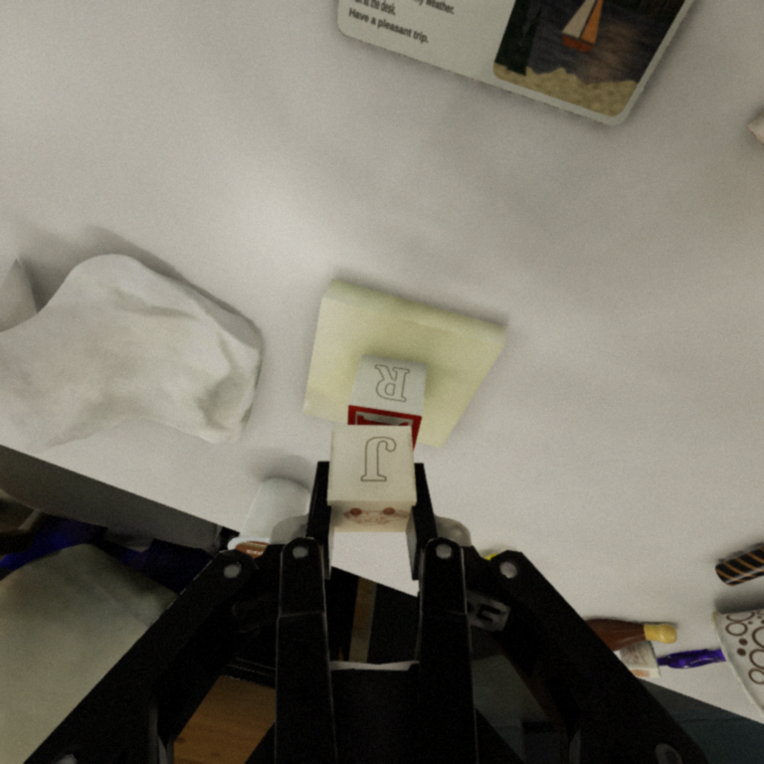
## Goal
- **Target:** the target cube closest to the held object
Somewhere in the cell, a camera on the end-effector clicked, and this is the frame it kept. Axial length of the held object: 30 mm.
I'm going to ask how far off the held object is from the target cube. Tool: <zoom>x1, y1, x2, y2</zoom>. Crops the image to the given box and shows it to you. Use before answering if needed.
<zoom>280, 380, 460, 560</zoom>
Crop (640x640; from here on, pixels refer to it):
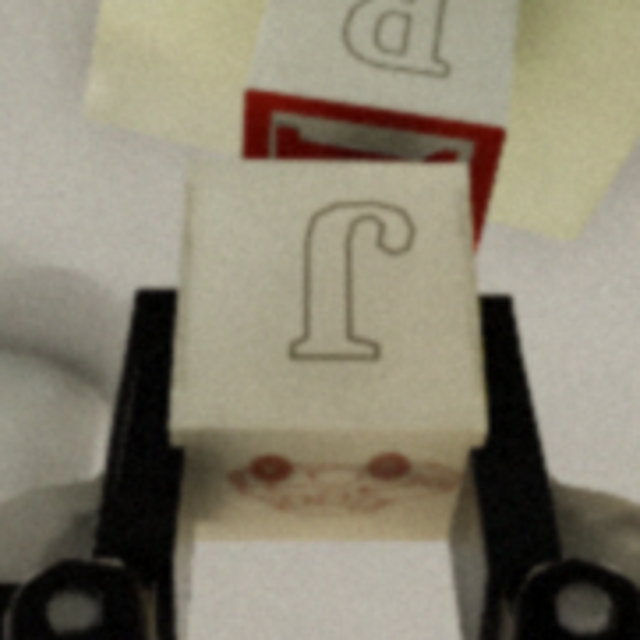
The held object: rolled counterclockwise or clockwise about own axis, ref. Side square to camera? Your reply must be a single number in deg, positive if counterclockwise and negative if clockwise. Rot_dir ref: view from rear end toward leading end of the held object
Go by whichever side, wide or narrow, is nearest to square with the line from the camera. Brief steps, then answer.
Across its leading end, its midline runs from (192, 228) to (454, 230)
Square to the camera, that would run from (192, 230) to (455, 228)
So it's rolled about 2° clockwise
=> -2
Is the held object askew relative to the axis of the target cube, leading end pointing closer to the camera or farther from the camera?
closer
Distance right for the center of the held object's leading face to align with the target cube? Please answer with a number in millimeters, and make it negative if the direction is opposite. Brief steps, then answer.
Leading end at (324, 229), target cube at (363, 189)
Gap along the axis ≈ 6.2 mm
Pushed straight on, it lands at (332, 186)
Its miss has a component of 31.7 px left
Scale that way ≈ 8.57 px/mm
Offset = 31.7 / 8.57 = 3.7 mm
=> 3.7
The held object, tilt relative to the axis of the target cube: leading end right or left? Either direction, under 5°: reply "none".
left
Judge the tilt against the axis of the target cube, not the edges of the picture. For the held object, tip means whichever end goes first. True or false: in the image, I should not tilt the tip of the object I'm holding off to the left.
True
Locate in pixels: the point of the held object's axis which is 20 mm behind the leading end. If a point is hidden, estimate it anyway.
(324, 392)
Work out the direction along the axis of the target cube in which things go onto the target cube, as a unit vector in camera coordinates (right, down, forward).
[0.13, -0.70, 0.70]
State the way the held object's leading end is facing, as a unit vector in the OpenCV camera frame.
[-0.02, -0.76, 0.64]
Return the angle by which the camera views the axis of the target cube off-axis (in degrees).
52
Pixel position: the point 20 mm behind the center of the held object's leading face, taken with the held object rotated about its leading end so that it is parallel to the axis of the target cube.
(295, 382)
